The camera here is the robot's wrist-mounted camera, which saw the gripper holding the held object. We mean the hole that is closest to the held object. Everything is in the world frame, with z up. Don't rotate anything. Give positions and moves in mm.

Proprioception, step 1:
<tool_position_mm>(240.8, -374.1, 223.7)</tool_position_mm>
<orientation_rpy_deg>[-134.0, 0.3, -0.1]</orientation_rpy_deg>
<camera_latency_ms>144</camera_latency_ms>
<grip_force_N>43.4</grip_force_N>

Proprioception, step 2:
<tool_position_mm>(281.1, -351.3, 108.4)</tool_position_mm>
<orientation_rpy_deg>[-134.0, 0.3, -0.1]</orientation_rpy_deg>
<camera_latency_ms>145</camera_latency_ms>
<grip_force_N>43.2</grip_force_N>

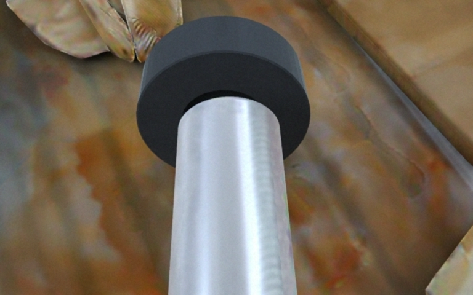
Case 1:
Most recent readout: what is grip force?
43.2 N
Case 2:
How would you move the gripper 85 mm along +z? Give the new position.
(281.1, -351.3, 193.4)
